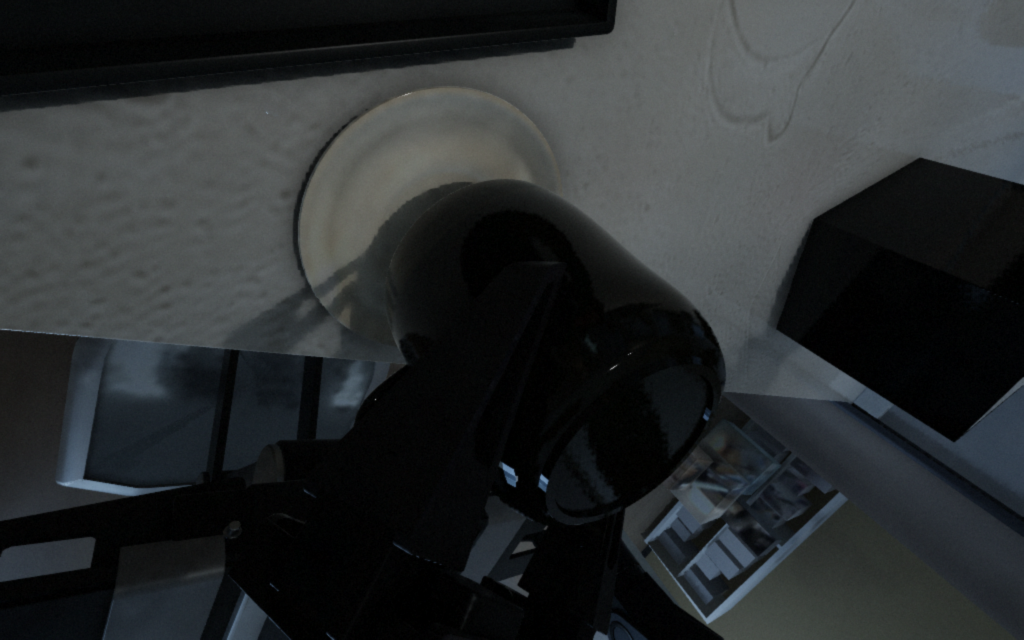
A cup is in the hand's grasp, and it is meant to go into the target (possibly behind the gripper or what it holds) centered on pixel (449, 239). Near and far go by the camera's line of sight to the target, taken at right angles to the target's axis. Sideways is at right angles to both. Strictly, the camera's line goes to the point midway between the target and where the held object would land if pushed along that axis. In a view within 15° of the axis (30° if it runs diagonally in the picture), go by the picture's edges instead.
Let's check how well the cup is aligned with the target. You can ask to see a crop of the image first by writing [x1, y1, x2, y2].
[140, 0, 770, 630]
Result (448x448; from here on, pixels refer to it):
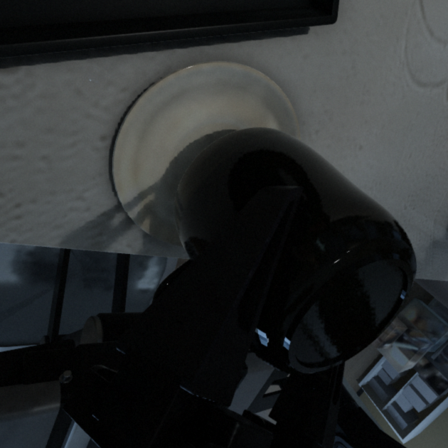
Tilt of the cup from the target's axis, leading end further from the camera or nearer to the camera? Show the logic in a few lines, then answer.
Leading end at (249, 202)
50 mm back along its center line: (294, 252)
If it were straight, that would be at (296, 255)
The difference has a component of 3.7 px nearer to the camera
At about 1.25 px/mm, that's 3.7 / 1.25 = 3.0 mm
Its tail end leans asin(3.0 / 50) = 3° that way, so its leading end points further from the camera
=> Further
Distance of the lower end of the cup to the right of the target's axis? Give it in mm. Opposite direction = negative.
+0.5
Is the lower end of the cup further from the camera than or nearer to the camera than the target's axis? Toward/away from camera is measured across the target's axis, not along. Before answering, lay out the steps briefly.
Leading end at (249, 202), target at (219, 170)
Gap along the axis ≈ 22.2 mm
Pushed straight in, it lands at (234, 185)
Its miss has a component of 21.0 px further from the camera
Scale that way ≈ 1.35 px/mm
Offset = 21.0 / 1.35 = 15.6 mm
=> Further
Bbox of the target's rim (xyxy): [122, 70, 296, 243]
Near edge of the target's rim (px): (154, 96)
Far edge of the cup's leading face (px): (283, 241)
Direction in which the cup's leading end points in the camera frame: [-0.45, -0.52, 0.73]
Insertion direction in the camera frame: [-0.47, -0.55, 0.68]
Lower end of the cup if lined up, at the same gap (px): (235, 187)
